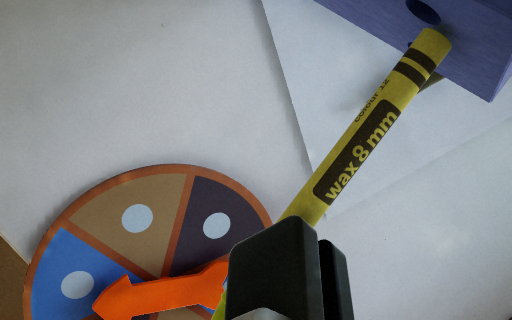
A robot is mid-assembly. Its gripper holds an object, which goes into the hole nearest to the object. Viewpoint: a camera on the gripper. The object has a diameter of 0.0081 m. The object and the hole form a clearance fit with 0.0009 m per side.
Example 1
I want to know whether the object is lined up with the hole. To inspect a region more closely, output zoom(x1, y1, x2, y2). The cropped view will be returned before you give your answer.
zoom(312, 0, 512, 200)
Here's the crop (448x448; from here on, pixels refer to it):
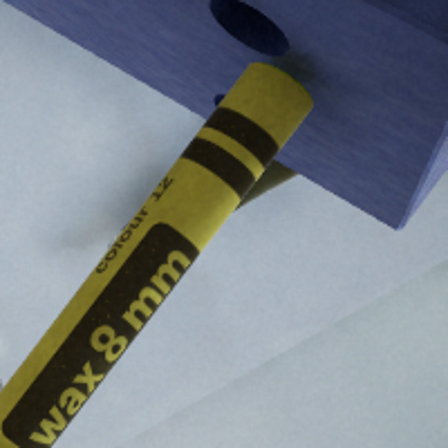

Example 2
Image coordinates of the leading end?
(282, 83)

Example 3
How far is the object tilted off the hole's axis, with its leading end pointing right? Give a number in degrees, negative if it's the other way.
1.0

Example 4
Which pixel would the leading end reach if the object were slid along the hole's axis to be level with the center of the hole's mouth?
(294, 67)

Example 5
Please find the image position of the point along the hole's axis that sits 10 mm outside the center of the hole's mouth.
(192, 104)

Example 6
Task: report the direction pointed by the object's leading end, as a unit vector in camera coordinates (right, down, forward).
[0.60, -0.80, -0.07]

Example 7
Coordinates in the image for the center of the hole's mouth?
(249, 27)

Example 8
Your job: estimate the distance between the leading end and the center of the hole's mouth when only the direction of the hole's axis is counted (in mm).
2

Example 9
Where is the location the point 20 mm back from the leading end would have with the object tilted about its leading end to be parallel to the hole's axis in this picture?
(170, 235)

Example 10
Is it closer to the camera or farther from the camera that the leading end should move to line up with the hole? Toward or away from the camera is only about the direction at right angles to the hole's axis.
closer

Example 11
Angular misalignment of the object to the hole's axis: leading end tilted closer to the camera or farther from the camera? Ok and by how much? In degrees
2.1° closer

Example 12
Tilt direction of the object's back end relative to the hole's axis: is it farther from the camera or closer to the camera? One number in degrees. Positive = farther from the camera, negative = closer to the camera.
2.1
